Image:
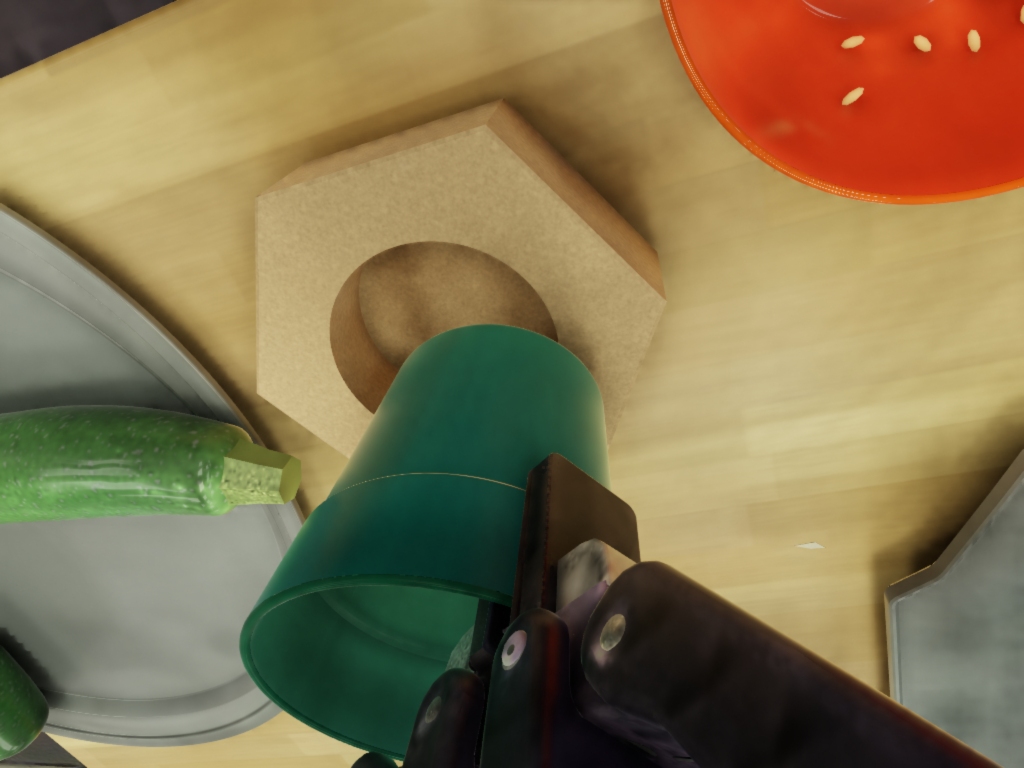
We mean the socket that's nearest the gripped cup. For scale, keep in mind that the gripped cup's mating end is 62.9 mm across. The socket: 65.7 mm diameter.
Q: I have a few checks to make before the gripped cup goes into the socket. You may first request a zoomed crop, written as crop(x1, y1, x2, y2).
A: crop(130, 140, 730, 740)
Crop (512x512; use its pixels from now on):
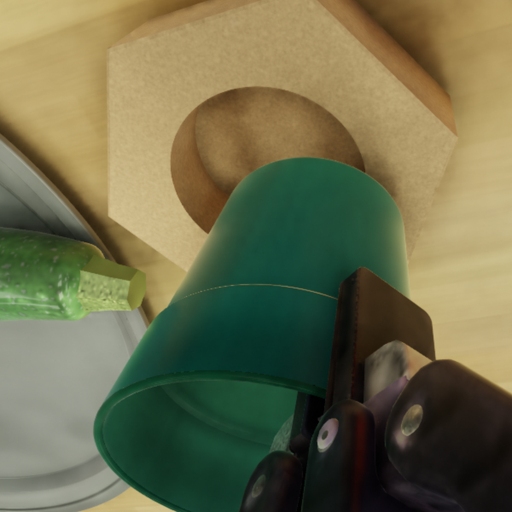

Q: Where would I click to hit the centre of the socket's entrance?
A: x=267, y=181

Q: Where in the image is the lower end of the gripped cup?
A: x=315, y=225

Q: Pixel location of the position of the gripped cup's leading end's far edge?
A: x=294, y=279

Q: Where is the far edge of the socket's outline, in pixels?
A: x=247, y=254

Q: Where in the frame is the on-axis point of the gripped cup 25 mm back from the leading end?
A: x=303, y=281

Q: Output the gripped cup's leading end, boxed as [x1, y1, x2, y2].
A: [230, 154, 401, 283]

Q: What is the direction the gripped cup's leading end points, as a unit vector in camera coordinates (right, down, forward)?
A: [0.12, -0.64, 0.76]

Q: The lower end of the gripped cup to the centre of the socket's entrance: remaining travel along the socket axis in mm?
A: 5.2 mm

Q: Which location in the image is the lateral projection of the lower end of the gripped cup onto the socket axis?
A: x=263, y=189

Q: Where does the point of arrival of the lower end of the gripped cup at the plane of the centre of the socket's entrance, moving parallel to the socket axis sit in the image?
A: x=317, y=216

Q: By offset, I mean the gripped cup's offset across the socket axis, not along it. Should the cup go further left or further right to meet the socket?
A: left

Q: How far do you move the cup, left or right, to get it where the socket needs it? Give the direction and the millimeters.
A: 19.4 mm left

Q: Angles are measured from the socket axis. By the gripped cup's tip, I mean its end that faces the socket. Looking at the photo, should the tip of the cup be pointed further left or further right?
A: It should be pointed further right.

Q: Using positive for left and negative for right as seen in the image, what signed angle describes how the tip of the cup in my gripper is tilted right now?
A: 2°

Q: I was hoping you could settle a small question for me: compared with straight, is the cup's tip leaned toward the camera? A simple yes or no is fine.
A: Yes

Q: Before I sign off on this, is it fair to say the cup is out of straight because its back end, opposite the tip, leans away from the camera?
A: Yes

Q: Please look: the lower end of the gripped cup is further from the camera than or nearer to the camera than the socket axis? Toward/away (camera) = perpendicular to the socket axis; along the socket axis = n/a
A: further
